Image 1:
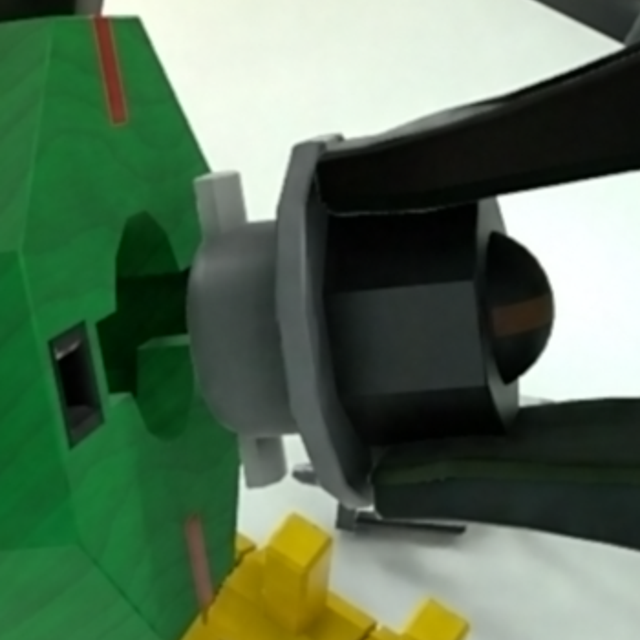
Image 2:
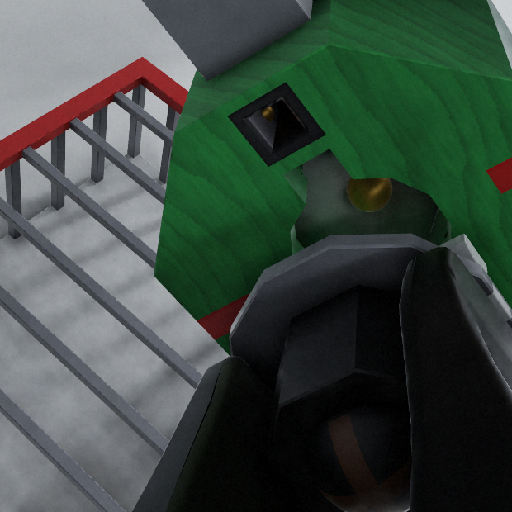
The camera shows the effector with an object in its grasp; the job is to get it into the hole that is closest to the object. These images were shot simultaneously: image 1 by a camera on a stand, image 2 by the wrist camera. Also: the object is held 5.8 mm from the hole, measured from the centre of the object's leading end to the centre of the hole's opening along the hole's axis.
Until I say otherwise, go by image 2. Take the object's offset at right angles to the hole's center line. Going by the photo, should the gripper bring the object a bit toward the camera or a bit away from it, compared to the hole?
A bit toward the camera, 5 mm.
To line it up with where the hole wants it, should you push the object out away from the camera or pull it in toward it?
Pull in
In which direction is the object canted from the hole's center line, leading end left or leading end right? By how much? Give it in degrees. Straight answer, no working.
Right, 2 degrees
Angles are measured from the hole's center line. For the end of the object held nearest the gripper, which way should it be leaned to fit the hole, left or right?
right
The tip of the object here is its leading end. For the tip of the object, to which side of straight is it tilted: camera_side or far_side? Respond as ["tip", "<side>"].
["tip", "far_side"]
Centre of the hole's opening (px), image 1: (155,327)
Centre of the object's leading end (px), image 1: (220,333)
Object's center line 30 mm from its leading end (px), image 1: (481,310)
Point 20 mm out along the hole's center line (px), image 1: (333,309)
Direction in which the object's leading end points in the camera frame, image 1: [-0.98, 0.06, 0.19]
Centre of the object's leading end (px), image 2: (376,294)
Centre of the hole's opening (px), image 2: (371,244)
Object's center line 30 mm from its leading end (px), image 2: (374,445)
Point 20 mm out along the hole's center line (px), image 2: (374,334)
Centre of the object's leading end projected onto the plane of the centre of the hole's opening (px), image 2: (375,269)
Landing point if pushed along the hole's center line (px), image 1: (171,338)
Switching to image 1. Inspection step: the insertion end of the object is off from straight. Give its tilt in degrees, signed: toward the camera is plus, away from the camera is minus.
-4°
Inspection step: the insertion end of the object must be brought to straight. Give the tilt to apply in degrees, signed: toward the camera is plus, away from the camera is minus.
4°
